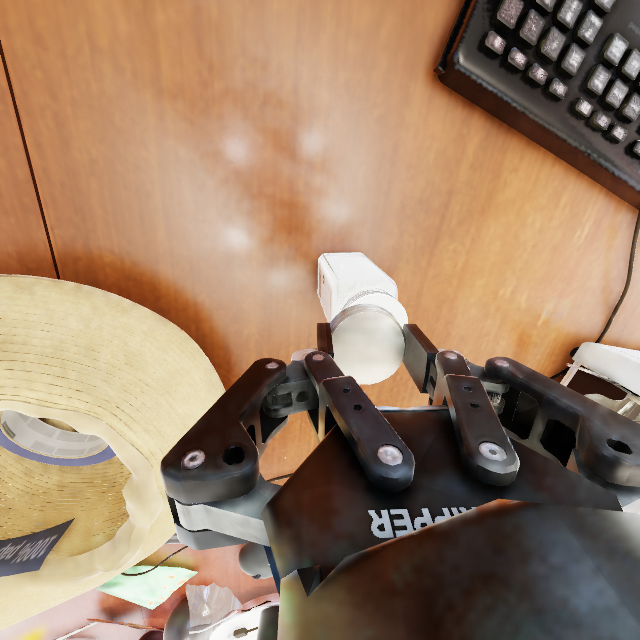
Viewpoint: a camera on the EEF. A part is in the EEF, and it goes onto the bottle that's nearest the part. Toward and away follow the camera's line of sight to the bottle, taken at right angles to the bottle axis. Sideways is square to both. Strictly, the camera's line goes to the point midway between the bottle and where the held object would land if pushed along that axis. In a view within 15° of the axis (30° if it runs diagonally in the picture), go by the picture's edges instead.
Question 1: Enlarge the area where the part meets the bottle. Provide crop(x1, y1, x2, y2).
crop(280, 270, 430, 420)
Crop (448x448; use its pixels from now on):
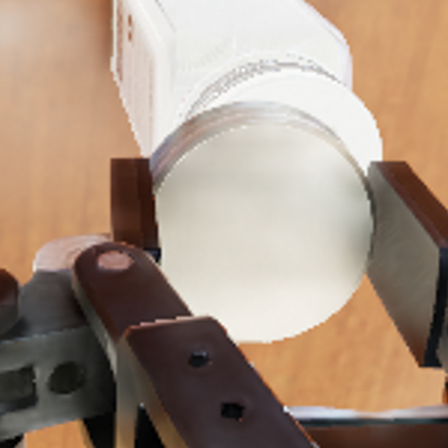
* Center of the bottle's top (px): [285, 173]
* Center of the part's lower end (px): [248, 213]
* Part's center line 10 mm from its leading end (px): [258, 231]
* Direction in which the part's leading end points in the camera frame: [-0.04, -0.25, 0.97]

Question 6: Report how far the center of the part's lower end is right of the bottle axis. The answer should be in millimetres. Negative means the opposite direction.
-10.1

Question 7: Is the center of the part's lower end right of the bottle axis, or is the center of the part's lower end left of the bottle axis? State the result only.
Left

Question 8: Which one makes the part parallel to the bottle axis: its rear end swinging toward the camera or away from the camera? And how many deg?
Away, 12°

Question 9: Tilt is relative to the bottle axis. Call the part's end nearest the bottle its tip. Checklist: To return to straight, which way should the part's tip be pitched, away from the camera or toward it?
The tip should be pitched 12° toward the camera.
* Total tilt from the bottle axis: 12°
